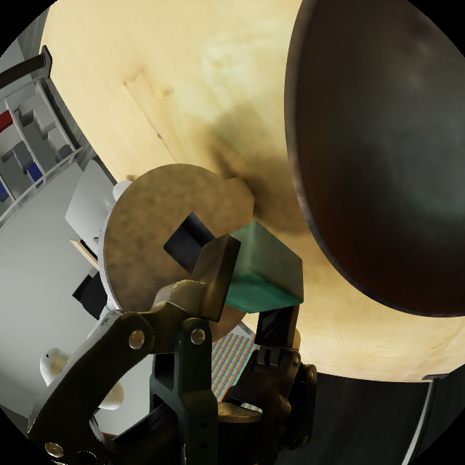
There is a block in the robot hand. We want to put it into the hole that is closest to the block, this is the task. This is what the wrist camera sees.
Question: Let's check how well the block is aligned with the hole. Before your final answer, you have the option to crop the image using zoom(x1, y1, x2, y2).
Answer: zoom(70, 170, 300, 400)
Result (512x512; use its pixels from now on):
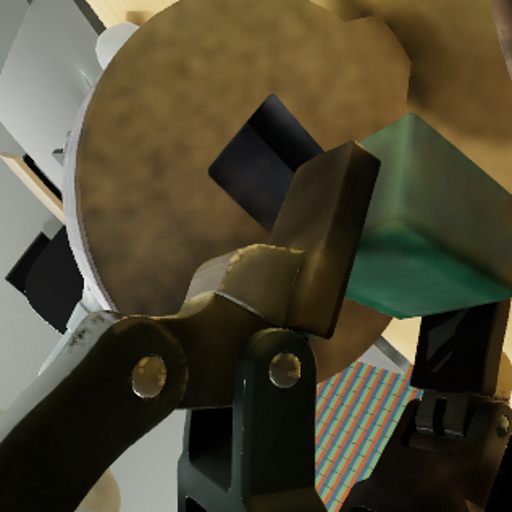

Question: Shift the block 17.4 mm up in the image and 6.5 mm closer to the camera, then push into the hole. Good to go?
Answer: No. Swing the block's back end 15° down in the image, pivoting on its leading end. Twist it 12° clockwise, as seen from its back end. Then make that move, and slide it straight in.

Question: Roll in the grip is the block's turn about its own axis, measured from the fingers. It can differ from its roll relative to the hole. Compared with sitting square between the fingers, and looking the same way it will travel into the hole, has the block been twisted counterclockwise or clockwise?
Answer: counterclockwise

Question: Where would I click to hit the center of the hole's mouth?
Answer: (294,186)

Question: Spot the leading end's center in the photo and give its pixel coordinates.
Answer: (351,251)

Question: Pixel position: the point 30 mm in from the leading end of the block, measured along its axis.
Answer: (445,218)

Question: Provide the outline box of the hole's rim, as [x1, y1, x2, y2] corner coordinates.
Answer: [205, 91, 364, 277]

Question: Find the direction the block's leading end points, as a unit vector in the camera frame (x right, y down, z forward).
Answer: [-0.68, 0.39, 0.62]

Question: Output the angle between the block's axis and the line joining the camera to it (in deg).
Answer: 44°

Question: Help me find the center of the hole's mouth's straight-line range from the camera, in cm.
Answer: 12.2 cm

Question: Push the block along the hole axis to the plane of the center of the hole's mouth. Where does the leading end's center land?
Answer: (314,249)

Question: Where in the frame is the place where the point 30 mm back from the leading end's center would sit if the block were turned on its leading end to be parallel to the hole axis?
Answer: (449,254)
